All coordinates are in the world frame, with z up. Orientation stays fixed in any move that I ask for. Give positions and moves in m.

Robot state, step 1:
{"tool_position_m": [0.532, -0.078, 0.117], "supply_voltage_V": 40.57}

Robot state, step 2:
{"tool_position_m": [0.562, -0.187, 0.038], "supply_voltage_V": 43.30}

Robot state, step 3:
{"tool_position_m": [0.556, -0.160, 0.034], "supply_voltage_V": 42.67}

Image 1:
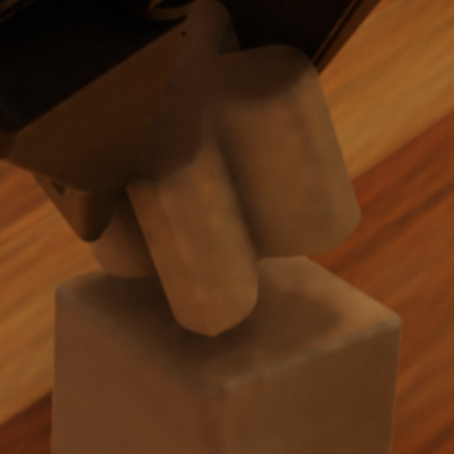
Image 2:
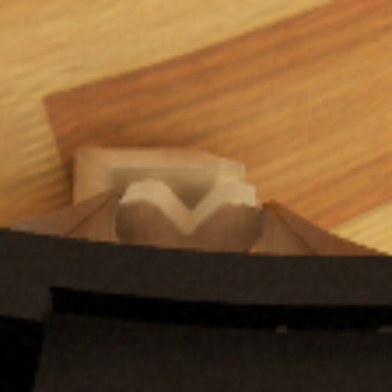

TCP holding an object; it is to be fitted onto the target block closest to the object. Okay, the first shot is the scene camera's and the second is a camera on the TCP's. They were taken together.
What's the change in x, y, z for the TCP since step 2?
[-0.006, 0.027, -0.004]
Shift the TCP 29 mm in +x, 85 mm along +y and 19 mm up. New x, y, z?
[0.585, -0.075, 0.053]
